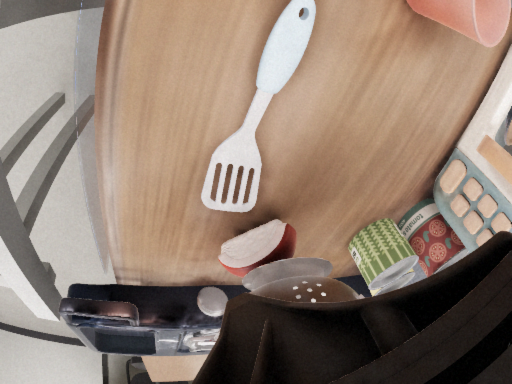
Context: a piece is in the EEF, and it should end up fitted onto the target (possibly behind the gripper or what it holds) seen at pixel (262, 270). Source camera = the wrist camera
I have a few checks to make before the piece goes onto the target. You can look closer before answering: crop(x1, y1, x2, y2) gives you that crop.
crop(210, 220, 330, 340)
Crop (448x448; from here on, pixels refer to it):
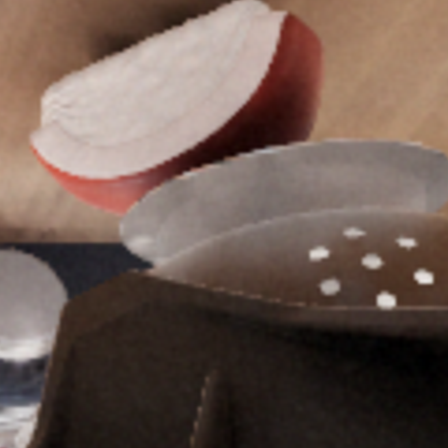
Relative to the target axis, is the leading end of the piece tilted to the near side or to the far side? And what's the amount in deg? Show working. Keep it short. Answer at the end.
If it were straight, the piece would be seen about 66° from end-on
It's seen about 69° from end-on
Its back end leans 69 - 66 = 3° to the far side, so its leading end points to the near side
So: Near side, 3°
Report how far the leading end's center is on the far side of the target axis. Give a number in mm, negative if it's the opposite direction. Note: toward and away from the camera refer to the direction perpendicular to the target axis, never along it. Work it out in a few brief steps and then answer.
Leading end at [290, 212], target at [197, 188]
Gap along the axis ≈ 12.1 mm
Pushed straight on, it lands at [270, 156]
Its miss has a component of 8.6 px to the near side
Scale that way ≈ 2.46 px/mm
Offset = 8.6 / 2.46 = 3.5 mm
So: -3.5
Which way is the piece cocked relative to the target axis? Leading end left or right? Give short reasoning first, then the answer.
Leading end at [290, 212]
10 mm back along its center line: [299, 264]
If it were straight, that would be at [307, 261]
The difference has a component of 8.3 px left
At about 5.83 px/mm, that's 8.3 / 5.83 = 1.4 mm
Its back end leans asin(1.4 / 10) = 8° that way, so its leading end points right
So: Right
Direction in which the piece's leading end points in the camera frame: [-0.10, -0.75, 0.66]
